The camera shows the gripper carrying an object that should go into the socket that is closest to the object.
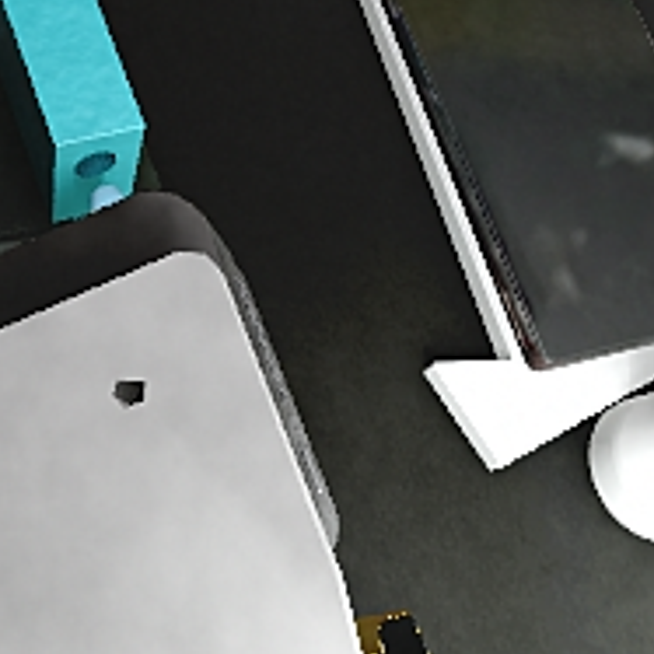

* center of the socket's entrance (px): (95, 164)
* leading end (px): (103, 193)
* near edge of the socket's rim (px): (91, 153)
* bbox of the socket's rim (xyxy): [73, 151, 116, 177]
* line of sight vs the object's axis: 65 degrees
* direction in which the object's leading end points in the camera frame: [-0.35, -0.92, 0.19]
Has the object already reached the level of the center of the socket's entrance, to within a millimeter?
no
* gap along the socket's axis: 0.92 cm
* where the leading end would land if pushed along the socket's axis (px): (91, 159)
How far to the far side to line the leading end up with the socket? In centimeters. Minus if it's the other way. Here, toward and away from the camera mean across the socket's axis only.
0.31
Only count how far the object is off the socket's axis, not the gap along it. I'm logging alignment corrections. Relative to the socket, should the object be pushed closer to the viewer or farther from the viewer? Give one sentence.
It should be pushed farther from the viewer.
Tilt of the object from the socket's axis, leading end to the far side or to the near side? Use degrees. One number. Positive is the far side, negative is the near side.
-2
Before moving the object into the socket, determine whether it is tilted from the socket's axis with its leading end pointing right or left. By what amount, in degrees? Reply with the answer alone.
0 degrees
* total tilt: 2 degrees
